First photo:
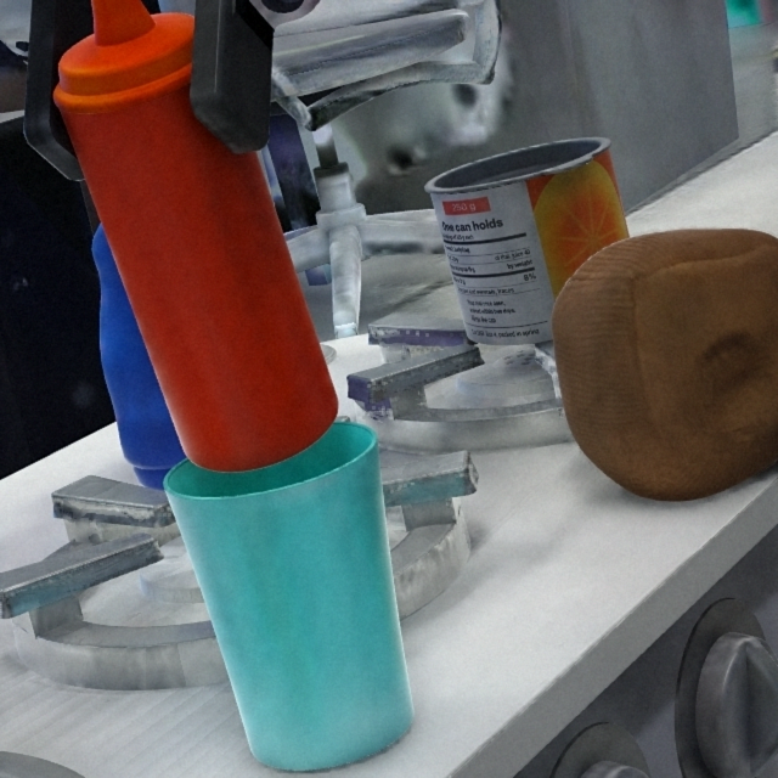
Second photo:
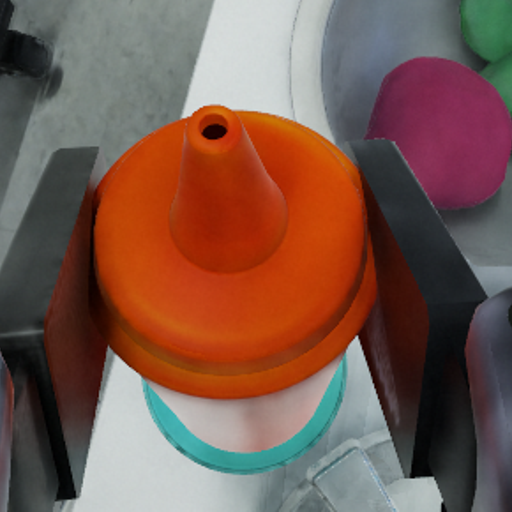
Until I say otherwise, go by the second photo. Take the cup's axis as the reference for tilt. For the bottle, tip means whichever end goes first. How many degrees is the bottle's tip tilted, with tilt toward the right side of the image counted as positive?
2°
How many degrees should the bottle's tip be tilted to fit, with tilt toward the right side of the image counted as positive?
-2°
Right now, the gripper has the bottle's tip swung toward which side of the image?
Right
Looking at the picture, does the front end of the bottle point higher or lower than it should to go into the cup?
lower
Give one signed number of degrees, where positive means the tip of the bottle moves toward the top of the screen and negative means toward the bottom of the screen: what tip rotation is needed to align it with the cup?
15
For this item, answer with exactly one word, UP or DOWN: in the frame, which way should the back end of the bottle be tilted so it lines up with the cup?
DOWN
